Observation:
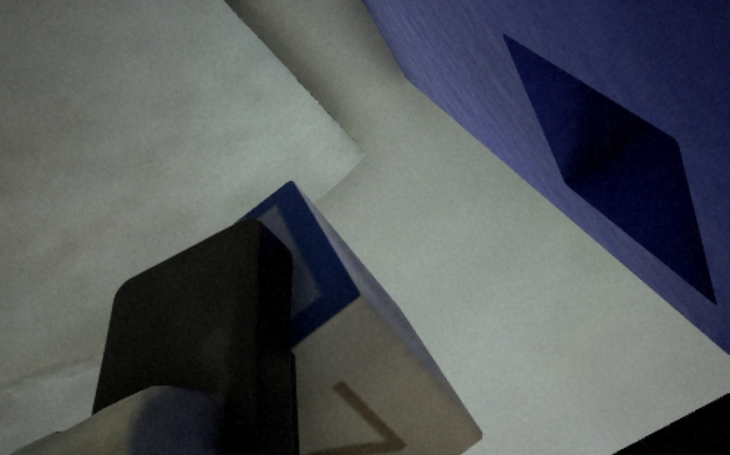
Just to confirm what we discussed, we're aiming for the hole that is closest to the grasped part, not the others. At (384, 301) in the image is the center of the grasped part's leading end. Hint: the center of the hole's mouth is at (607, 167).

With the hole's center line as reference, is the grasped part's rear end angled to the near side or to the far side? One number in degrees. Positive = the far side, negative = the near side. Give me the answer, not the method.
+1
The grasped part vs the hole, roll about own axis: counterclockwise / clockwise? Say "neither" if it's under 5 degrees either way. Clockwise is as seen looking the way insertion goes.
counterclockwise
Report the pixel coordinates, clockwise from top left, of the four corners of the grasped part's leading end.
(291, 176), (399, 307), (487, 439), (361, 292)
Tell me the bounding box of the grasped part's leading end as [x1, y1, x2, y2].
[291, 176, 487, 439]
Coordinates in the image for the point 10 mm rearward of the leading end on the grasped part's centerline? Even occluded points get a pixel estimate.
(323, 347)
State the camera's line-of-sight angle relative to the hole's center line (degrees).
73 degrees
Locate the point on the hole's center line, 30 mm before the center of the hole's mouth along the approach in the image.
(420, 309)
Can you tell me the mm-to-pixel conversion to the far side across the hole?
2.4
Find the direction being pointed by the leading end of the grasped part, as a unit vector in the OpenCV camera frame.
[0.79, -0.61, -0.04]
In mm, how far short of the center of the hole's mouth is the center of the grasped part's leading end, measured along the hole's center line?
33.1 mm
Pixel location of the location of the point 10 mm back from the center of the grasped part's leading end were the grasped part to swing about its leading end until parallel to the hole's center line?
(323, 348)
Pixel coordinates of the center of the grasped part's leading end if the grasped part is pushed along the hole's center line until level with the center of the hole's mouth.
(589, 146)
